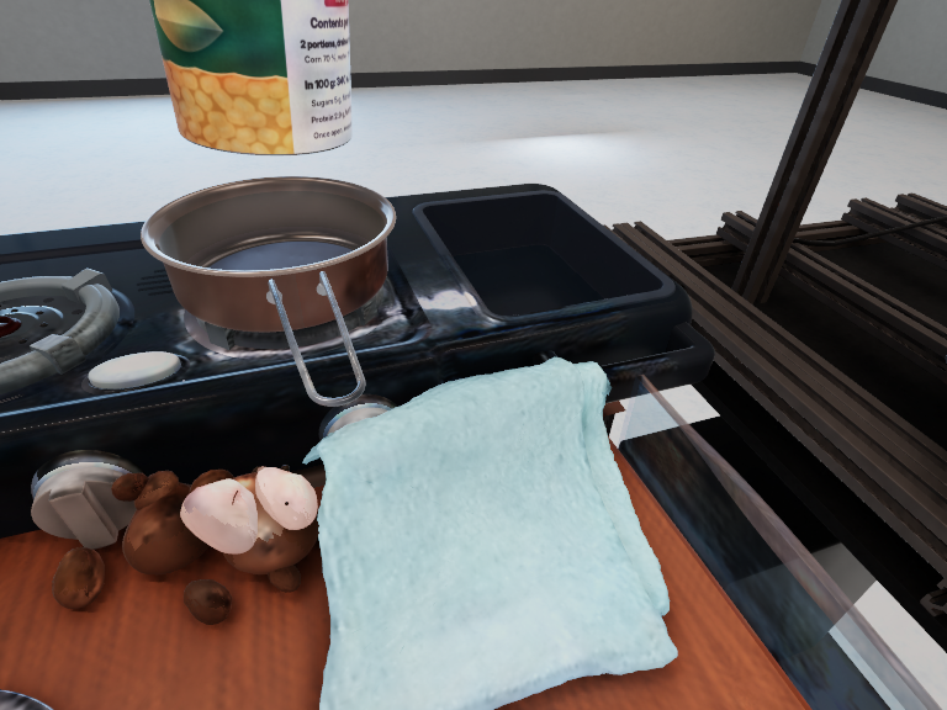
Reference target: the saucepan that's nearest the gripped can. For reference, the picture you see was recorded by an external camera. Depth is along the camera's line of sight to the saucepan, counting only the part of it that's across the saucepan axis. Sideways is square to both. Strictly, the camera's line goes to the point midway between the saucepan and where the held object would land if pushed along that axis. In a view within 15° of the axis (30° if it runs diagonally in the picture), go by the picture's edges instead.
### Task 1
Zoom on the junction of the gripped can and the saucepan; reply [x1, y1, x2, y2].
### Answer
[80, 0, 470, 390]
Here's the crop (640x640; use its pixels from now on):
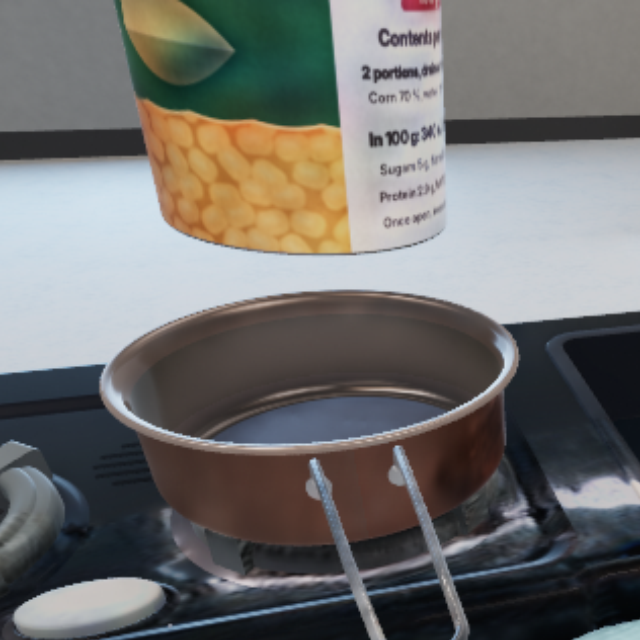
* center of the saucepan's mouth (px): [323, 356]
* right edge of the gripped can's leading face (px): [446, 217]
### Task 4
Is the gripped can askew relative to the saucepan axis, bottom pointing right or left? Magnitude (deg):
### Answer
4 deg left
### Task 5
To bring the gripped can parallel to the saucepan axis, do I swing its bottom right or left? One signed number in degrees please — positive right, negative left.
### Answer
4
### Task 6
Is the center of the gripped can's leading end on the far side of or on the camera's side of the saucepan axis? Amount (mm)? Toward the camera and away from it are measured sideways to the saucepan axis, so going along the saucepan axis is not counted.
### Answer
19 mm to the far side
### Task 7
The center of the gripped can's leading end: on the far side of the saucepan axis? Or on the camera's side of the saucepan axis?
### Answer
far side
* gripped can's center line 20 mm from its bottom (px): [300, 125]
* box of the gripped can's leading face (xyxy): [162, 182, 446, 256]
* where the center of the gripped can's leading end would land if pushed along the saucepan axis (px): [332, 326]
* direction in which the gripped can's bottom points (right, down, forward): [-0.11, 0.80, 0.59]
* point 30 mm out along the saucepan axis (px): [297, 231]
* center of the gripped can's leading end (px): [311, 215]
